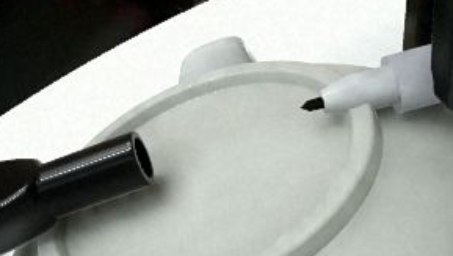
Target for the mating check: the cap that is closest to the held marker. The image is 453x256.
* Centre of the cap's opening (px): (143, 157)
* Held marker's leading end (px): (299, 108)
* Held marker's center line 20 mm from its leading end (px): (413, 79)
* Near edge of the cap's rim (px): (138, 159)
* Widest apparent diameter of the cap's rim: 42 px
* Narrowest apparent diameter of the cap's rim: 10 px
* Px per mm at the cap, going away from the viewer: 1.4
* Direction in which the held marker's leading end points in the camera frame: [-0.97, 0.25, 0.00]
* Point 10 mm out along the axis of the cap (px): (196, 138)
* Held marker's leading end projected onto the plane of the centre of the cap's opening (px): (149, 162)
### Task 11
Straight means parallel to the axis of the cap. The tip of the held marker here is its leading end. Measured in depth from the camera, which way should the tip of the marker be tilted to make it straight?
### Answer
Away from the camera
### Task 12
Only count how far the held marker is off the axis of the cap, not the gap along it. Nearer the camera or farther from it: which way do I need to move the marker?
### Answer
Nearer the camera.
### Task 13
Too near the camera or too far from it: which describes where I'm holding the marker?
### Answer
Too far from it.
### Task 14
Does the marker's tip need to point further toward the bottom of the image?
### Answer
Yes
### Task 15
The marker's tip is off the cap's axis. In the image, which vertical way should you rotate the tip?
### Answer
Down
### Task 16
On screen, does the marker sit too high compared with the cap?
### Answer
No
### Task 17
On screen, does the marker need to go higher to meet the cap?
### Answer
Yes
